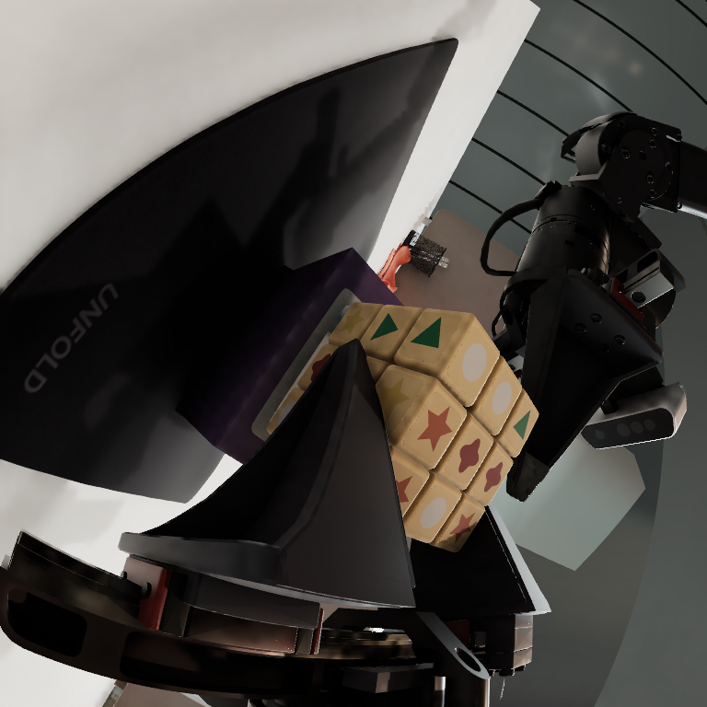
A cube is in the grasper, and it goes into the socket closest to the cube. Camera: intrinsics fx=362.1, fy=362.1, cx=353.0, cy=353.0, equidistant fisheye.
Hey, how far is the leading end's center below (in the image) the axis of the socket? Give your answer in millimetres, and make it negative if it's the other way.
-0.5

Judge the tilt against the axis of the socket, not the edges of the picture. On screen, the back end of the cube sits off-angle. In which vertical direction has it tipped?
Down

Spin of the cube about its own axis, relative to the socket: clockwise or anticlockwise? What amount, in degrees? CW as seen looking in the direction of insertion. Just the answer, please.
Anticlockwise, 3°

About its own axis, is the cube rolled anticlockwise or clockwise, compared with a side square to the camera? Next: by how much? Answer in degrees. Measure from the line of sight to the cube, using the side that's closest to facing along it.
Clockwise, 8°

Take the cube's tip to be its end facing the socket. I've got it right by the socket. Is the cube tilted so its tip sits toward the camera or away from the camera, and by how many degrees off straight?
Tip away from the camera, 2°

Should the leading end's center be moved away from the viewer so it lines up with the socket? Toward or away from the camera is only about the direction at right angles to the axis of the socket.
Yes

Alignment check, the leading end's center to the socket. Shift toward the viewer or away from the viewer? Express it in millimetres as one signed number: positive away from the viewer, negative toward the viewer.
4.8
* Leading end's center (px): [359, 401]
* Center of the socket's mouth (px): [357, 402]
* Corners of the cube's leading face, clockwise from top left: [353, 300], [432, 379], [364, 484], [263, 427]
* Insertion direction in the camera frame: [-0.60, -0.01, 0.80]
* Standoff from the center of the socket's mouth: 7.1 mm
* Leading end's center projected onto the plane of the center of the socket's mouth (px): [348, 399]
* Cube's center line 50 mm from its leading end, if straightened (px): [461, 418]
